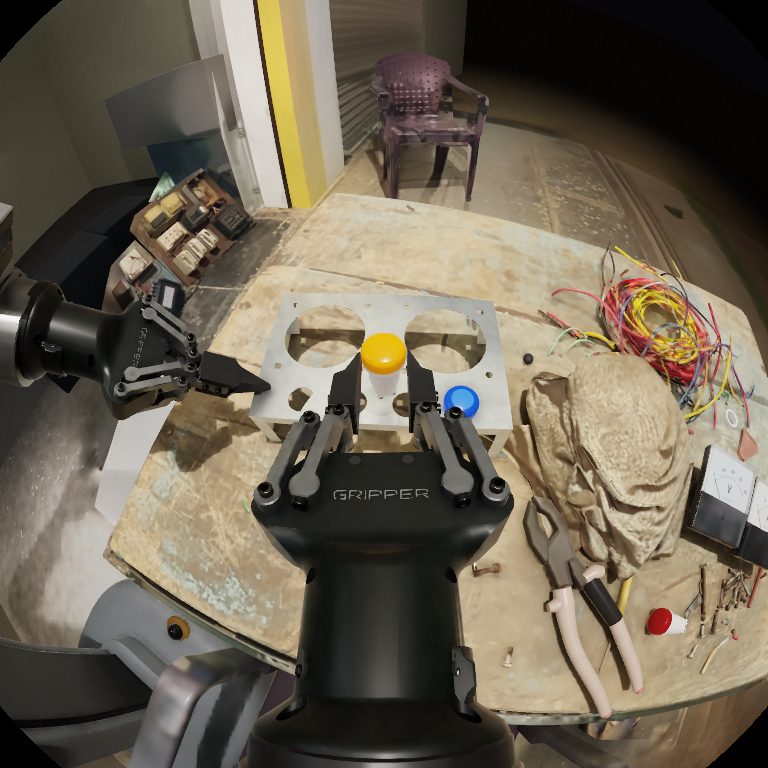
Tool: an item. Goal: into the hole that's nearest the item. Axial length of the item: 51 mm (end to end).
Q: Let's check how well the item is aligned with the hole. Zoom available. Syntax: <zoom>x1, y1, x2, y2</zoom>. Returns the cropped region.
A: <zoom>300, 330, 430, 460</zoom>
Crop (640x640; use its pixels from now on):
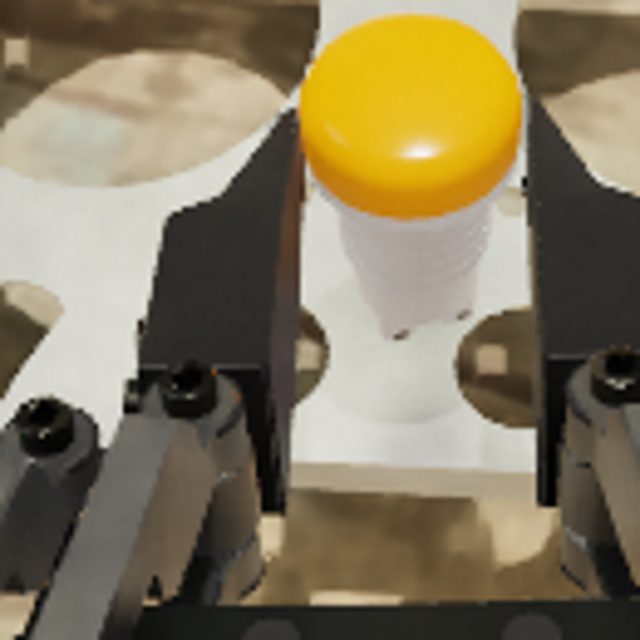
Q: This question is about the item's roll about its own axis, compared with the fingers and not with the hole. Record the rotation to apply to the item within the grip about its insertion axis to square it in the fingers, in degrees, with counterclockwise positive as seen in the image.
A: -20°
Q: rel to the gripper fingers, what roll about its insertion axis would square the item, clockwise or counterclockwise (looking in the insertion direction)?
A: clockwise
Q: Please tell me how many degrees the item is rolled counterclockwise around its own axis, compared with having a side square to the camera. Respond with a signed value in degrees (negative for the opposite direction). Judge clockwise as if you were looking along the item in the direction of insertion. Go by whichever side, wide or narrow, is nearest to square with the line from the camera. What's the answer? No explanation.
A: 18
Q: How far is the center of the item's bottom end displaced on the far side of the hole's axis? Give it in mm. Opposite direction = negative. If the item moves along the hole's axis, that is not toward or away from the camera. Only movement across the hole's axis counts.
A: -1
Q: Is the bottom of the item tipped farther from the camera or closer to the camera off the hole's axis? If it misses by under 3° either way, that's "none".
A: none
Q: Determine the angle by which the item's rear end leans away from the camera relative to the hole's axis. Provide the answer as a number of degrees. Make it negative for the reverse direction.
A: 2
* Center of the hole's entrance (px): [524, 366]
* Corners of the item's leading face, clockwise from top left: [359, 287], [448, 258], [477, 320], [386, 351]
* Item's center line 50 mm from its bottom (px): [409, 82]
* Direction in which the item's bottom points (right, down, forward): [0.02, 0.55, 0.84]
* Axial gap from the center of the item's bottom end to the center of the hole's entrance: 20 mm
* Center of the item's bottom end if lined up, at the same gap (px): [530, 303]
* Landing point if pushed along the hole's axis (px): [419, 367]
